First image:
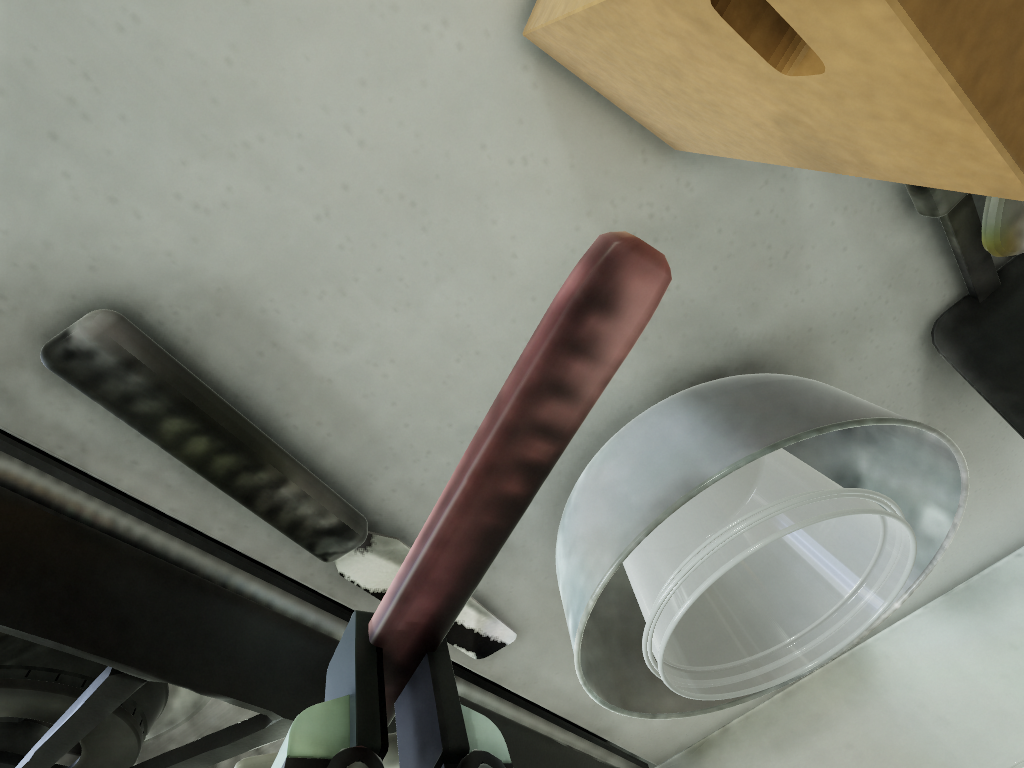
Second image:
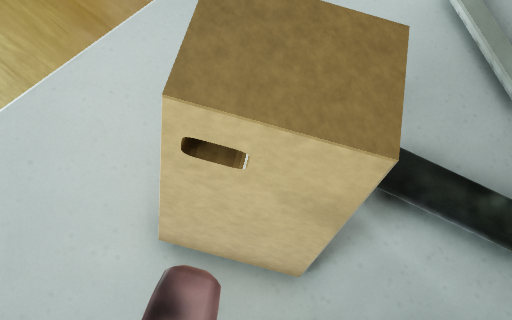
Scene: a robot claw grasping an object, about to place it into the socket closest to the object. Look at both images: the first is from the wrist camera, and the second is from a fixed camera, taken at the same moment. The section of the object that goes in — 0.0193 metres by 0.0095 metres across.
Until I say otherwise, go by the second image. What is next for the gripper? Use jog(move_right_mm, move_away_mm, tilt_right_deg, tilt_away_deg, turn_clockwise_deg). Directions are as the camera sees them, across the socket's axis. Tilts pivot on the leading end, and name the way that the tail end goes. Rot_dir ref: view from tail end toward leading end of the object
jog(-3.7, -5.0, 0, 0, 1)
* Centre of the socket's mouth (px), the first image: [768, 35]
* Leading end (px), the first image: [643, 241]
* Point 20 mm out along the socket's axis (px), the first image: [690, 162]
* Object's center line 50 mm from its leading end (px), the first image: [520, 445]
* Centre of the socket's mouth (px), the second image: [215, 153]
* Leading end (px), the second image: [194, 270]
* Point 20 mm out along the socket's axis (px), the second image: [197, 213]
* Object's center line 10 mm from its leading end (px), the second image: [184, 306]
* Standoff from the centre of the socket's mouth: 0.0342 m
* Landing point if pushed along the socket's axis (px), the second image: [224, 164]
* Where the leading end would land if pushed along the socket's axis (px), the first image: [759, 53]
